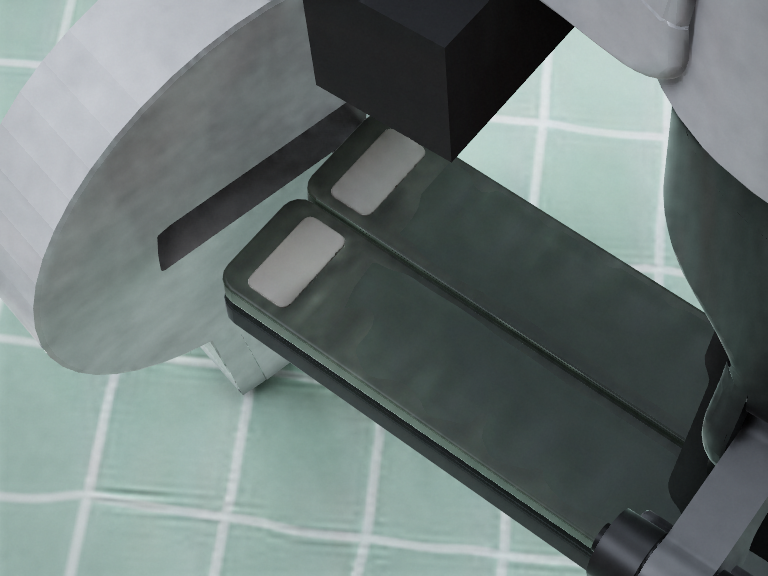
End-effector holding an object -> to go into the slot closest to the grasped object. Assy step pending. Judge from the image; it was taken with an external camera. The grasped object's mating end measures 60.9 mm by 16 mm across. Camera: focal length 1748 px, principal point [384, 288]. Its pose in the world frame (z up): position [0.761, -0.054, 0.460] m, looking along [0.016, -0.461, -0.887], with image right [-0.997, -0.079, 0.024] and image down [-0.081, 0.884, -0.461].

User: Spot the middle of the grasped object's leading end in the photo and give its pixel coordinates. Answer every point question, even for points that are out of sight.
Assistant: [298, 206]

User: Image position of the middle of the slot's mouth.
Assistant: [264, 179]

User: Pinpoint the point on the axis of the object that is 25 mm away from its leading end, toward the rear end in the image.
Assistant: [383, 262]

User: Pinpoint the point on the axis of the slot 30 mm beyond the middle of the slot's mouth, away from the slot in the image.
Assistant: [346, 266]

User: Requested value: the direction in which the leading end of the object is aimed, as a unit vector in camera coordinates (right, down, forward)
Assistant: [-0.79, -0.53, 0.30]

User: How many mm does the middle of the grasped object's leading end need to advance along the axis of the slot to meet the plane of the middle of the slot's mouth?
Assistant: 10.5 mm

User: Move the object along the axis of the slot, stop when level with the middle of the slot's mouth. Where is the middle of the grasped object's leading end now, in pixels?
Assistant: [270, 176]

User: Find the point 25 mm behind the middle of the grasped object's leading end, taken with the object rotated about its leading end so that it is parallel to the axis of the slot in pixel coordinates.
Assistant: [367, 279]

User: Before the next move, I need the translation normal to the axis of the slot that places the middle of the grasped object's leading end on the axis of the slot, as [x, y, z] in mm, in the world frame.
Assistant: [1.2, 1.2, 0.4]

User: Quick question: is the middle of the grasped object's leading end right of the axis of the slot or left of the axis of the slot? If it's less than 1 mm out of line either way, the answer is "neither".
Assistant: Right

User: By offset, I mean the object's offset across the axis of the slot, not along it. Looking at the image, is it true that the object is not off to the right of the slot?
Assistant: No

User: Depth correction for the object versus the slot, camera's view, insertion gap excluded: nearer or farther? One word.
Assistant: nearer

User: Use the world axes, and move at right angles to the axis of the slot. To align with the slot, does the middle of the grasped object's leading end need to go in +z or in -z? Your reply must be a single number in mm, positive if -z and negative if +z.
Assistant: -0.4

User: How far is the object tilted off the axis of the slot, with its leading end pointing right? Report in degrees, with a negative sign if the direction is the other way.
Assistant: -12

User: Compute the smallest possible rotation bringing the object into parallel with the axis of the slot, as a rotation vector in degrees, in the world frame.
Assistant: [-2, -2, -12]

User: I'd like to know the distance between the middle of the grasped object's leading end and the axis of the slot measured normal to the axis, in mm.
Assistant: 1.7

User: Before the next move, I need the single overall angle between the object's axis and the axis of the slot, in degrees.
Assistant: 12
